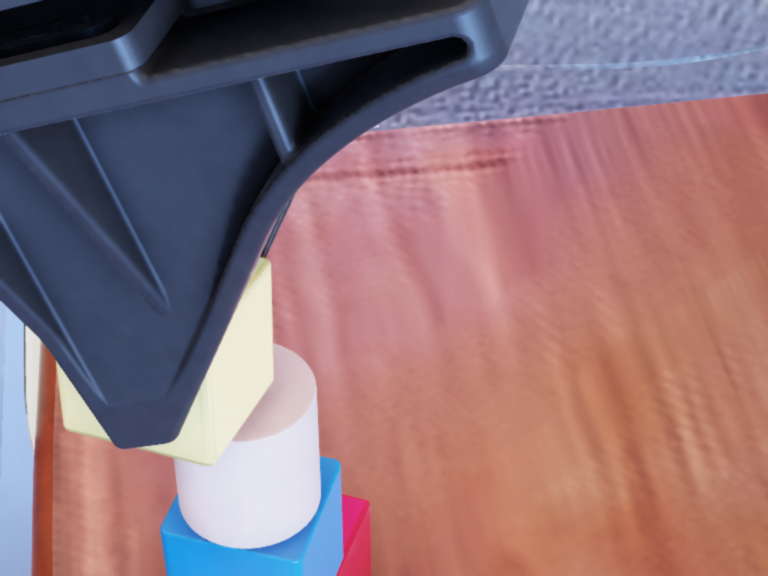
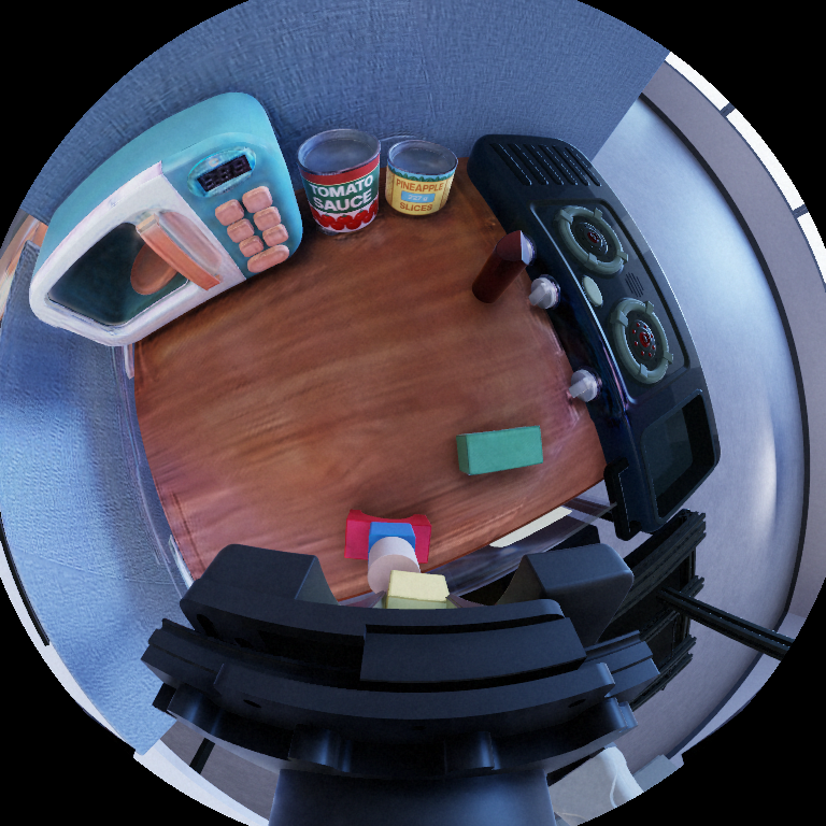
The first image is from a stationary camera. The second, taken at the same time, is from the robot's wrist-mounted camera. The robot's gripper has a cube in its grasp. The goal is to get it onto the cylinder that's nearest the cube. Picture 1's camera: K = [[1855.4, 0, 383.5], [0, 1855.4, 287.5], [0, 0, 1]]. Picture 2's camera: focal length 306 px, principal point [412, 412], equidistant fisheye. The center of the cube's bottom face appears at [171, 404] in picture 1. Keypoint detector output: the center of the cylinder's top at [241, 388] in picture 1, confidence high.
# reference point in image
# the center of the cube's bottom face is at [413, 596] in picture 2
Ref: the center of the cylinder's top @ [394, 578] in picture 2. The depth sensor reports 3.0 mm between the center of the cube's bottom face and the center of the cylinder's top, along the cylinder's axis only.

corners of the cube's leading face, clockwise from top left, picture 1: [131, 343], [277, 378], [213, 471], [60, 431]
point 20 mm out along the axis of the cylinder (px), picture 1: [235, 310]
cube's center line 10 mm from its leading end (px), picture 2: [413, 605]
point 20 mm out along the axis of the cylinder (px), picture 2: [396, 595]
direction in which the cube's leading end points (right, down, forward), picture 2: [0.00, 0.07, 1.00]
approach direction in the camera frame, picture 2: [-0.11, 0.08, 0.99]
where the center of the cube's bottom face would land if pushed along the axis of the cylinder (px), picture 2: [413, 594]
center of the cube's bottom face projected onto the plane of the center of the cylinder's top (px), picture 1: [172, 416]
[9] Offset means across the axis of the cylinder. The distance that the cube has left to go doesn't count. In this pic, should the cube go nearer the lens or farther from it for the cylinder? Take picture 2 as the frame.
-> Nearer
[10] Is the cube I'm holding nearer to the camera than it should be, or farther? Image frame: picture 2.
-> It's farther than it should be.
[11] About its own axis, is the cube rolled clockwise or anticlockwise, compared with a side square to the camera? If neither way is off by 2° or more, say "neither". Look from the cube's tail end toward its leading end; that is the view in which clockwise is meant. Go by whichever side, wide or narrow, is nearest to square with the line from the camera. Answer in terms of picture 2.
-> clockwise
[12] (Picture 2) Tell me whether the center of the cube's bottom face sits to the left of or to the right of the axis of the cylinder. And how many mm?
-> 8.3 mm right
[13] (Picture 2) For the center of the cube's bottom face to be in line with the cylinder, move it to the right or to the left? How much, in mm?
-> 8.3 mm left
